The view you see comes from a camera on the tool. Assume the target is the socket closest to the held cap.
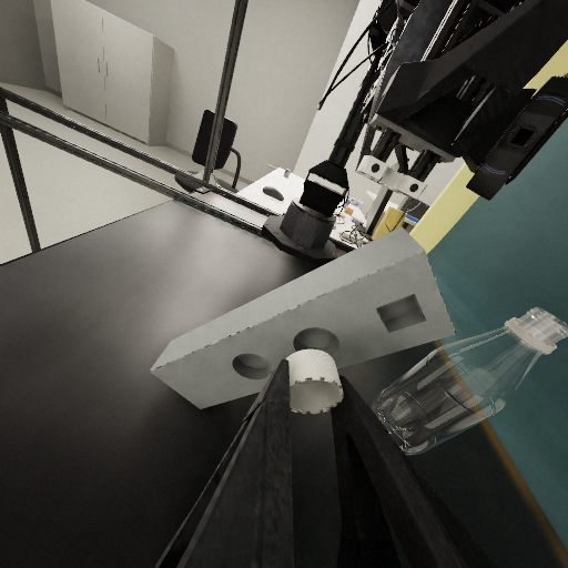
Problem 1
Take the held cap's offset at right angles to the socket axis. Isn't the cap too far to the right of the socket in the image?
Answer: No
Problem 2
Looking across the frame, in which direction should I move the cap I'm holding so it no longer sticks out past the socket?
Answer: To the right.
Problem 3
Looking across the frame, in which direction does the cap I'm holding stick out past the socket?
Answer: To the left.
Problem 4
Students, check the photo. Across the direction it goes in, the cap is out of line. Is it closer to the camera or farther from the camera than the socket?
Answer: Closer
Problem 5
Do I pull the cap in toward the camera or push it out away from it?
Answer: Push it out away from the camera, 10 mm.
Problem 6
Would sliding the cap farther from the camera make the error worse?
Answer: No
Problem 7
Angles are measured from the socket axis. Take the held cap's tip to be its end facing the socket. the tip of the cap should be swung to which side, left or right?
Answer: right
